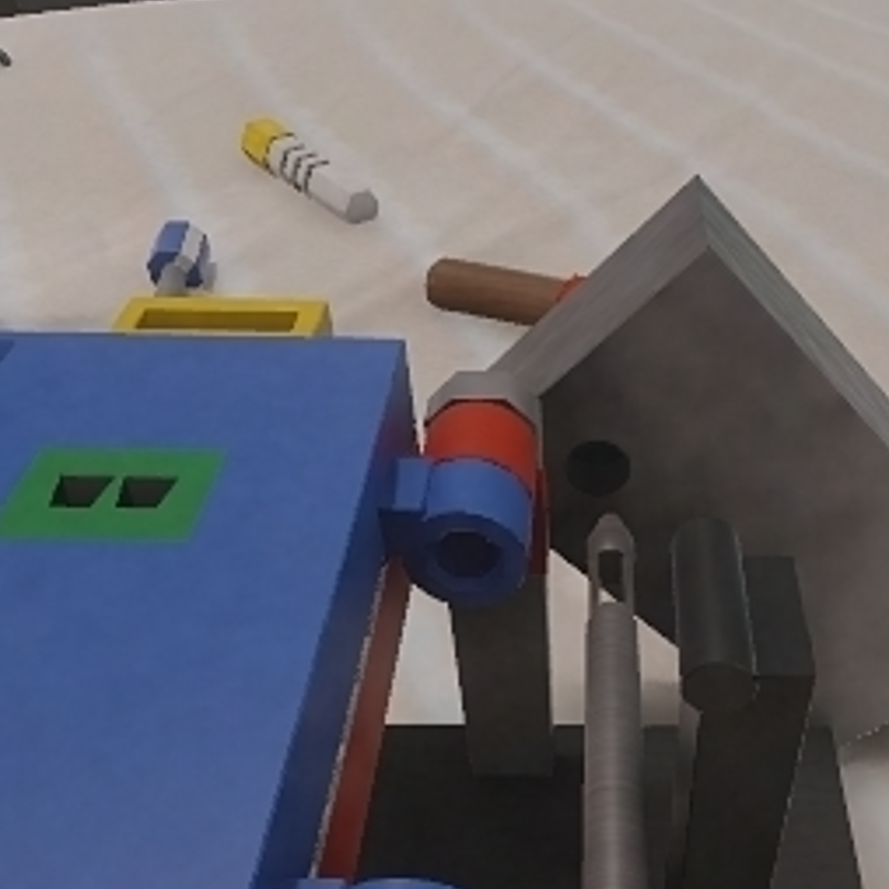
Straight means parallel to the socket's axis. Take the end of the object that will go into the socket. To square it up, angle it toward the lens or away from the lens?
Toward the lens

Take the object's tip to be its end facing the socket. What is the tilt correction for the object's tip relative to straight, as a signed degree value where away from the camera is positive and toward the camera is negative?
-2°

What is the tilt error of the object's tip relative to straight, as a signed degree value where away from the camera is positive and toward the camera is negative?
+2°

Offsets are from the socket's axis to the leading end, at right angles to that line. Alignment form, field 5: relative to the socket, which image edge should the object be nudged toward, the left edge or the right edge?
Left edge

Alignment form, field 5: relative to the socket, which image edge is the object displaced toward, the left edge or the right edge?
Right edge

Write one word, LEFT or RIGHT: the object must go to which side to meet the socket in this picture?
LEFT
